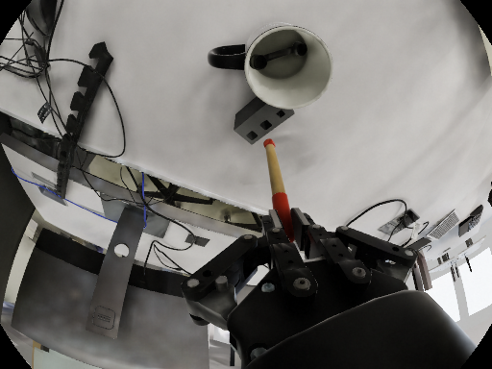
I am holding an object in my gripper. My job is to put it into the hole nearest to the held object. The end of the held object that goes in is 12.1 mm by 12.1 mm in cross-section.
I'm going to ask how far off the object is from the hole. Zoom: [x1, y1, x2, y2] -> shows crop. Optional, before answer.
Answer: [210, 100, 310, 200]
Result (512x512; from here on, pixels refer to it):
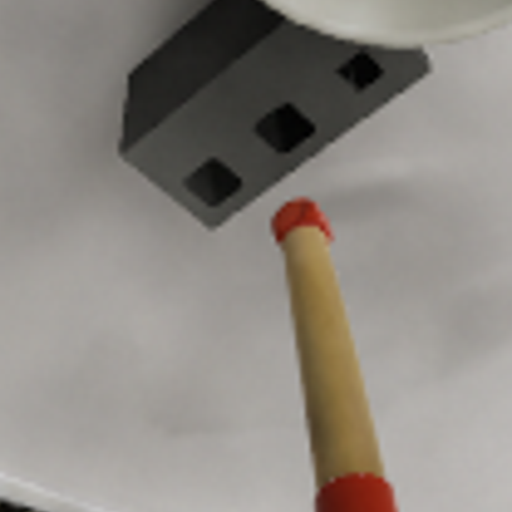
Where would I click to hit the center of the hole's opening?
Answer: [284, 128]
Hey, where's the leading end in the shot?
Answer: [298, 213]
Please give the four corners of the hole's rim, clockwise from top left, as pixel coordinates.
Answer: [249, 127], [286, 99], [318, 130], [282, 157]
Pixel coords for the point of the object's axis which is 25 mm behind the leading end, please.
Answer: [312, 279]
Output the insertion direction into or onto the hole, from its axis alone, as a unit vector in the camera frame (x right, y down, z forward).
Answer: [0.02, -0.76, 0.65]
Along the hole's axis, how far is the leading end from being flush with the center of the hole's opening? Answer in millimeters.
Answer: 28 mm
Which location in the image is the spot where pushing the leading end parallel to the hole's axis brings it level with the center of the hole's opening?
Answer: [291, 152]
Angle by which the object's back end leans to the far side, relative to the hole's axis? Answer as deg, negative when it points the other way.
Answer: 1
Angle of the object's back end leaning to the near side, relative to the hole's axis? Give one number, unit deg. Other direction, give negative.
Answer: -1
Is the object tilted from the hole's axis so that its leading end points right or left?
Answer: left
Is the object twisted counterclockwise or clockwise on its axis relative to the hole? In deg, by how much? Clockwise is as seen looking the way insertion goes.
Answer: Unclear from this view: somewhere between 30 degrees clockwise and 1 degree counterclockwise. I'd look again from closer, or from another side.
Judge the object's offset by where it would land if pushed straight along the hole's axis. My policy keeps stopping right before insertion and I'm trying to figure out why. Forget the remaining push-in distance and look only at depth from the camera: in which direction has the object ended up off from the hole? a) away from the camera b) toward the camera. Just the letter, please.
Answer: a
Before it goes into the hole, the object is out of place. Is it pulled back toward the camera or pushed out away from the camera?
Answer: Pushed out
